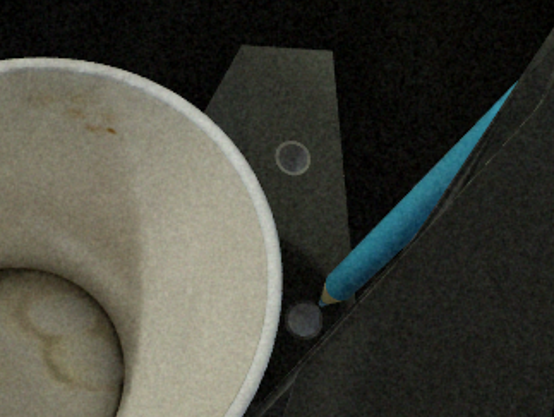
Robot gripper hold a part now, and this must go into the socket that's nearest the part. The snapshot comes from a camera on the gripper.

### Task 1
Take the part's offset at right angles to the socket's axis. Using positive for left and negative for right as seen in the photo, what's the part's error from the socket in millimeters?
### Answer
+1 mm
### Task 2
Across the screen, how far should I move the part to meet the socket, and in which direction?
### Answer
1 mm to the right
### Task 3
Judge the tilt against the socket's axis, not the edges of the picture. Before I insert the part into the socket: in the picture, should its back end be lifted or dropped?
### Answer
Dropped
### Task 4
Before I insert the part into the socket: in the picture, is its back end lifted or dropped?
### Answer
Lifted
